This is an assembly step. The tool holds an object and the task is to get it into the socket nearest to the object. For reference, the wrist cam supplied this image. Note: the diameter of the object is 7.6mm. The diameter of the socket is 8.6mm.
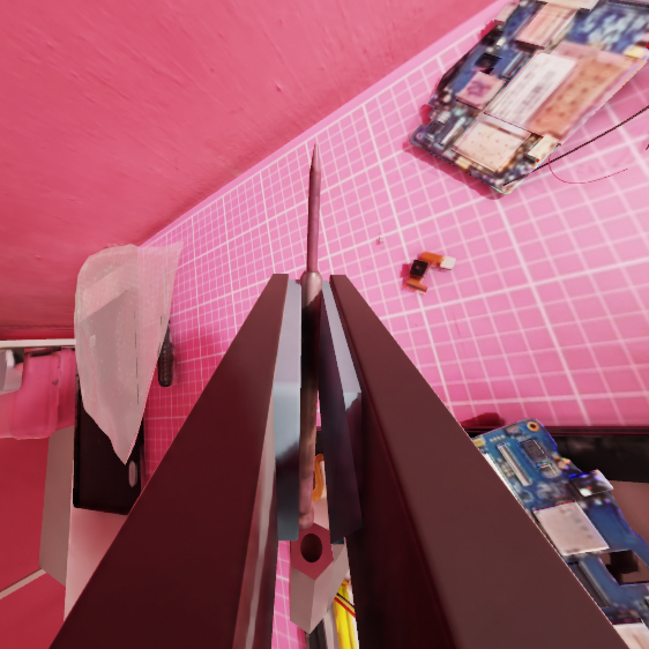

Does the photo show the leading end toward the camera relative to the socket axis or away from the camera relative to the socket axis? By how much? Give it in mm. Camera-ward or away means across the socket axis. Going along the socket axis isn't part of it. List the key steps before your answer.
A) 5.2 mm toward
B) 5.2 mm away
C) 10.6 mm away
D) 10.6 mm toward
Leading end at (302, 518), socket at (311, 547)
Gap along the axis ≈ 28.9 mm
Pushed straight in, it lands at (299, 564)
Its miss has a component of 18.6 px toward the camera
Scale that way ≈ 3.55 px/mm
Offset = 18.6 / 3.55 = 5.2 mm
So: A
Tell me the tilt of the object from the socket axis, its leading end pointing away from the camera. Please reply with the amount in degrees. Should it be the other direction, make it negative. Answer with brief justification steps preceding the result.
If it were straight, the object would be seen about 26° from end-on
It's seen about 30° from end-on
Its rear end leans 30 - 26 = 4° away from the camera, so its leading end points toward the camera
So: -4
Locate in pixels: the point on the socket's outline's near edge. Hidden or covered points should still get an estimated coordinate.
(310, 562)
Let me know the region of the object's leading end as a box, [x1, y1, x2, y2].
[290, 505, 314, 532]
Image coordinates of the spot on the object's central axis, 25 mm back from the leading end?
(304, 460)
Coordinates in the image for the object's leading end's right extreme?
(314, 519)
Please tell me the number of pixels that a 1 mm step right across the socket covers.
2.6
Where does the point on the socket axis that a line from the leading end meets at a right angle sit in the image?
(315, 501)
